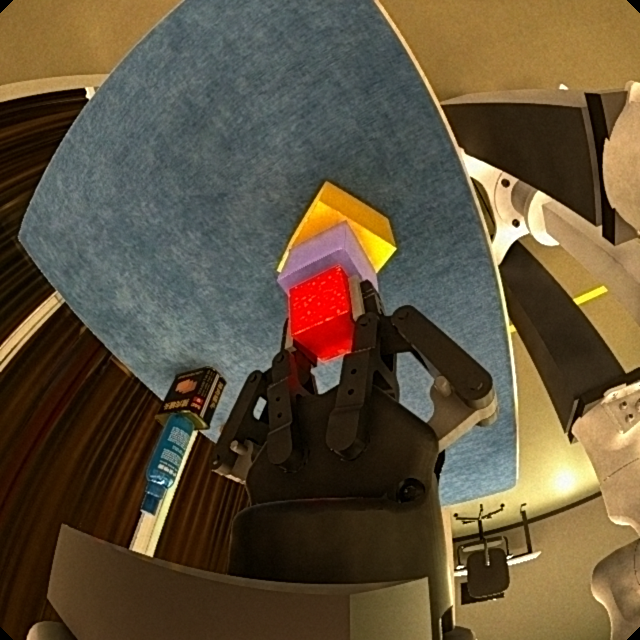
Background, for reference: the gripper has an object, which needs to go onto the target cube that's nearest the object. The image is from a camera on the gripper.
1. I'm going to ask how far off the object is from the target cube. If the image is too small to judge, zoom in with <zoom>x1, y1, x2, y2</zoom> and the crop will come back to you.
<zoom>220, 200, 410, 390</zoom>
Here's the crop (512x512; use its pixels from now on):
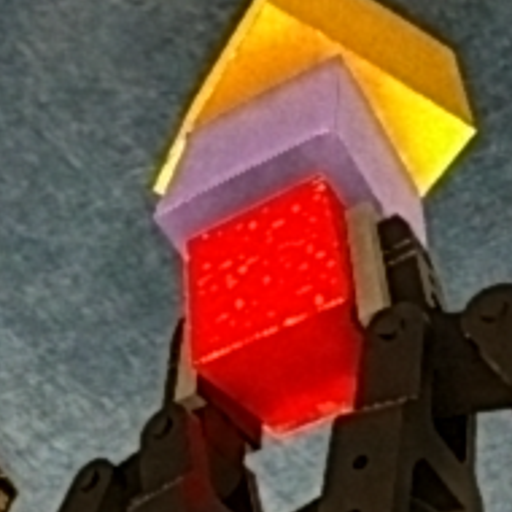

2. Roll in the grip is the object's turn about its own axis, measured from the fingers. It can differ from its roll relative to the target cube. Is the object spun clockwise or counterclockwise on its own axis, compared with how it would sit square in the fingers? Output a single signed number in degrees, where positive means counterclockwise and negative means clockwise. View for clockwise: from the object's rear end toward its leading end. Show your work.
Across its leading end, its midline runs from (226, 281) to (357, 220)
Square in the fingers, that would run from (227, 283) to (356, 219)
So it's rolled about 2° clockwise
Final answer: -2

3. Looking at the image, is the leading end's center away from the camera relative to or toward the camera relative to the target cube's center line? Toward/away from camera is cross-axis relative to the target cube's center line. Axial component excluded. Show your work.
Leading end at (289, 252), target cube at (293, 254)
Gap along the axis ≈ 7.3 mm
Pushed straight on, it lands at (292, 235)
Its miss has a component of 18.4 px toward the camera
Scale that way ≈ 3.52 px/mm
Offset = 18.4 / 3.52 = 5.2 mm
Final answer: Toward

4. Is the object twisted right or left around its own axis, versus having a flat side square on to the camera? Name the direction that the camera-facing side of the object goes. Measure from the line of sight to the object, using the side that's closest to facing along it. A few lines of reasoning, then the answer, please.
Across its leading end, its midline runs from (226, 281) to (357, 220)
Square to the camera, that would run from (215, 263) to (364, 240)
So it's rolled about 23° left
Final answer: Left

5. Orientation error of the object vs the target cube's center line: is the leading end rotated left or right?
Left

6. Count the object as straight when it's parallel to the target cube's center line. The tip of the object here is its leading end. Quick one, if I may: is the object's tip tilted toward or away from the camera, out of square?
Toward

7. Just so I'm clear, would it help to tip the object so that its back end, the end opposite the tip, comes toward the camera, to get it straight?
Yes

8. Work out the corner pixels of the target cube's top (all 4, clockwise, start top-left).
(150, 216), (335, 124), (432, 291), (259, 360)

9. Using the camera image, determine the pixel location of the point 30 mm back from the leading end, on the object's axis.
(305, 357)

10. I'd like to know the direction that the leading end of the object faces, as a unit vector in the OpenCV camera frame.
[-0.09, -0.78, 0.62]

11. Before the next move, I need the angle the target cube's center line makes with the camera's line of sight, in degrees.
34°

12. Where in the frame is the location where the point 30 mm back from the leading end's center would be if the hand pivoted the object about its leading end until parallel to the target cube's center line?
(277, 333)

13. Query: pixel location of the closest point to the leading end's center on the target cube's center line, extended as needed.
(291, 271)
